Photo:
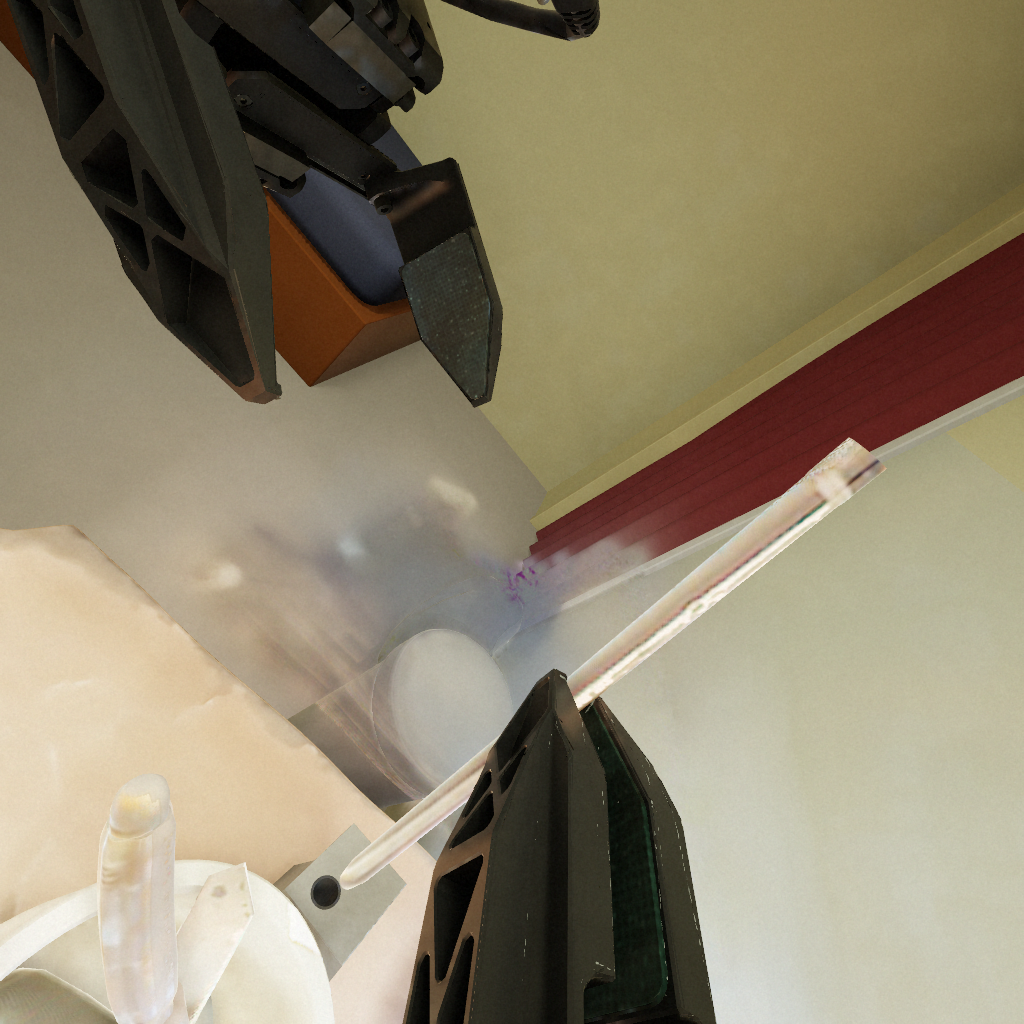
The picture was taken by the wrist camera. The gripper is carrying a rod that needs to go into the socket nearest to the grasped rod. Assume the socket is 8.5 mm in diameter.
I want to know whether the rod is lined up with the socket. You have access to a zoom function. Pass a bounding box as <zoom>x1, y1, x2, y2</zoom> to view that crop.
<zoom>210, 724, 510, 1024</zoom>
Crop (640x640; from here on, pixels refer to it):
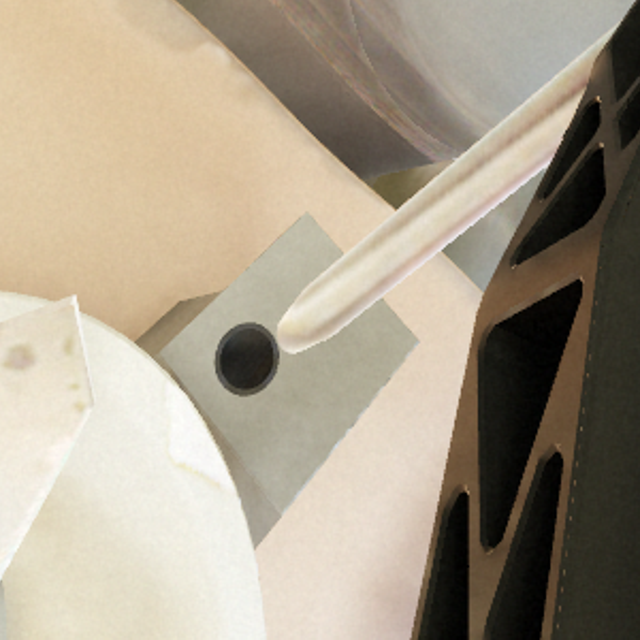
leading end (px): [293, 332]
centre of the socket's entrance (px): [247, 358]
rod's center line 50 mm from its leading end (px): [494, 167]
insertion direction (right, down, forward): [-0.50, 0.79, 0.37]
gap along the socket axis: 31.9 mm
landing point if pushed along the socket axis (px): [212, 444]
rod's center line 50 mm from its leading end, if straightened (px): [449, 116]
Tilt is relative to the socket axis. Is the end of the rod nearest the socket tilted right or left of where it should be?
left
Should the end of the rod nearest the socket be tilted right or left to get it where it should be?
right
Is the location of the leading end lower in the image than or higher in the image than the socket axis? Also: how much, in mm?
lower, 12.0 mm
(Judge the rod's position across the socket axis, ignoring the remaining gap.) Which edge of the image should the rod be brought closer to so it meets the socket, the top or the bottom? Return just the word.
top
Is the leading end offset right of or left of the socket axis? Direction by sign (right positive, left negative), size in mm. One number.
-1.3
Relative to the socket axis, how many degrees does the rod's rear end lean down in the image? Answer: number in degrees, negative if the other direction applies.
4.3
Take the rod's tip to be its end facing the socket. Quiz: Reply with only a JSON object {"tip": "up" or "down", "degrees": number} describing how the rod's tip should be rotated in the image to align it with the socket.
{"tip": "down", "degrees": 4.3}
